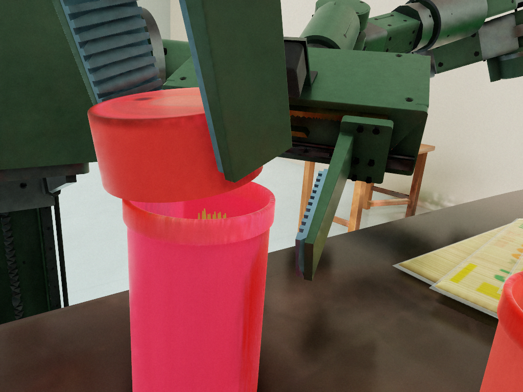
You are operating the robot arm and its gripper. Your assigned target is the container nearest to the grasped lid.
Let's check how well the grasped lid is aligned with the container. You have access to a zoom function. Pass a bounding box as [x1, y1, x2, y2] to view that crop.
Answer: [40, 0, 330, 290]
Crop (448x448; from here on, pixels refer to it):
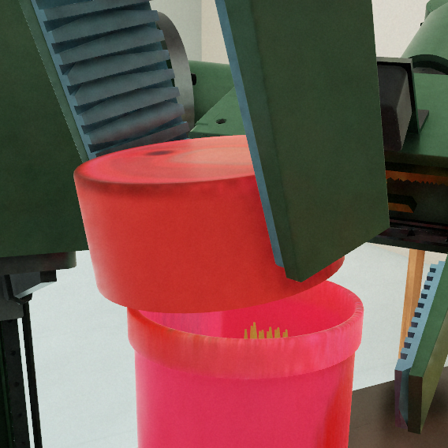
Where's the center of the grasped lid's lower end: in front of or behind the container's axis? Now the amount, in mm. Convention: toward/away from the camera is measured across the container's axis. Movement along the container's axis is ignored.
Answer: behind, 6.3 mm
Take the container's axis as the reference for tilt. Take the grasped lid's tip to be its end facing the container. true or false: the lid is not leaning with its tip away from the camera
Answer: false
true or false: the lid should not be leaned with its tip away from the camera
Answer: true
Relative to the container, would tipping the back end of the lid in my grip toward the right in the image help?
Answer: Yes
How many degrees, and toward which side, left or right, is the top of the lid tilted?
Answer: 7.9 degrees, left
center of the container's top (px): (248, 298)
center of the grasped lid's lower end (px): (224, 262)
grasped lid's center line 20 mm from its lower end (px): (210, 167)
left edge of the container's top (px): (127, 296)
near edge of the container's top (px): (251, 342)
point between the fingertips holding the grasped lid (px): (231, 219)
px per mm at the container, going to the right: 4.9
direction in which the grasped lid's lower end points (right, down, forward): [0.05, 0.91, 0.41]
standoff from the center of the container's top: 5.9 mm
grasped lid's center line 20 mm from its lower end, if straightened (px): (225, 165)
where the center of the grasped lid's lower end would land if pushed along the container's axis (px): (224, 288)
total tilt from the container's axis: 9.2 degrees
